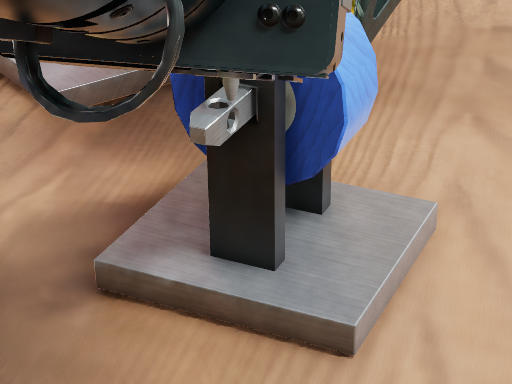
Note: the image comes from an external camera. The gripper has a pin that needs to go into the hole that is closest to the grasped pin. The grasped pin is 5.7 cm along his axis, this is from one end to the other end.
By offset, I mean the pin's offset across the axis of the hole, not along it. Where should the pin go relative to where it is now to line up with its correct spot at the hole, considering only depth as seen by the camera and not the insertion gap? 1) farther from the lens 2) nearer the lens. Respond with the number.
1
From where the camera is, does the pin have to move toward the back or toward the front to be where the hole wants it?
back
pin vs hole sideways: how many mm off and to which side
4.3 mm, right
